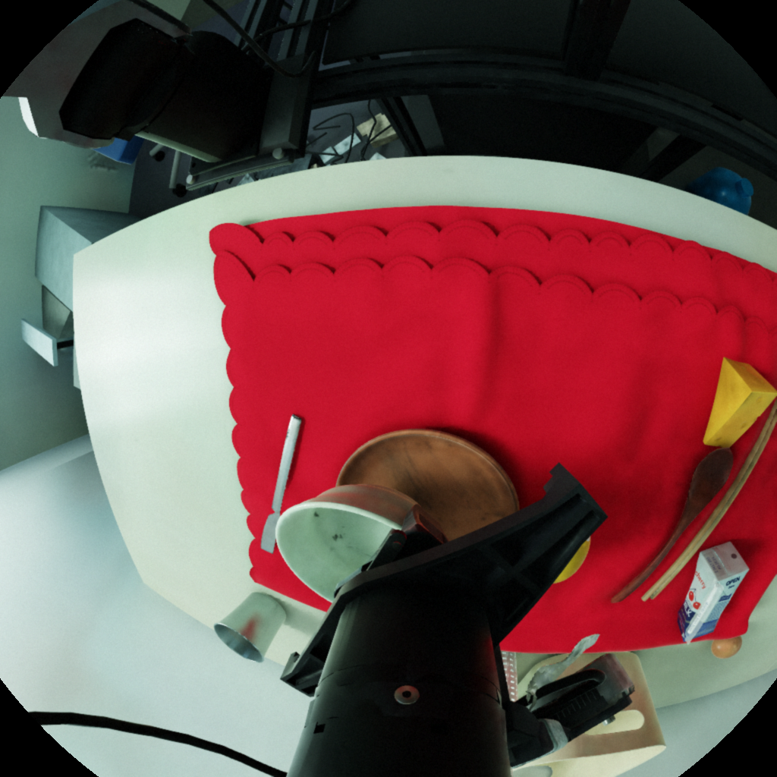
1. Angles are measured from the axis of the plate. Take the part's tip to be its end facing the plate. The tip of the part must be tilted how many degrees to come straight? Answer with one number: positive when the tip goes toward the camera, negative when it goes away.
-9°
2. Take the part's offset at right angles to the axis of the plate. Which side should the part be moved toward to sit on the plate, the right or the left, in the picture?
right
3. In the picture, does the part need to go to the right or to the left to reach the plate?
It needs to go to the right.
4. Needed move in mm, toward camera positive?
10.5 mm
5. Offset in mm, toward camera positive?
-10.5 mm
